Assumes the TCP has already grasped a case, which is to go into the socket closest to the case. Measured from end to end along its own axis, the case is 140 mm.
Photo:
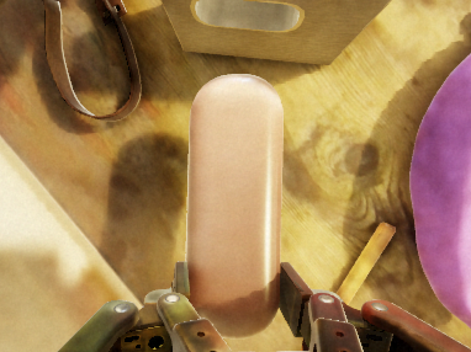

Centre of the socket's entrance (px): [246, 15]
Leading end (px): [236, 80]
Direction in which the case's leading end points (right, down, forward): [0.03, -1.00, 0.03]
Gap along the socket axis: 3.2 cm
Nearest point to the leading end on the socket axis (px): [236, 81]
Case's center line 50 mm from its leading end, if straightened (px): [223, 172]
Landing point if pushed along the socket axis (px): [246, 14]
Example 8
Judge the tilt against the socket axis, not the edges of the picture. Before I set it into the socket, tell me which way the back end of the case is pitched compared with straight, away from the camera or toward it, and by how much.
Toward the camera by 15°
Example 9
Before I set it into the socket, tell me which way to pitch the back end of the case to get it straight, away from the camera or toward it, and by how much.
Away from the camera by 15°
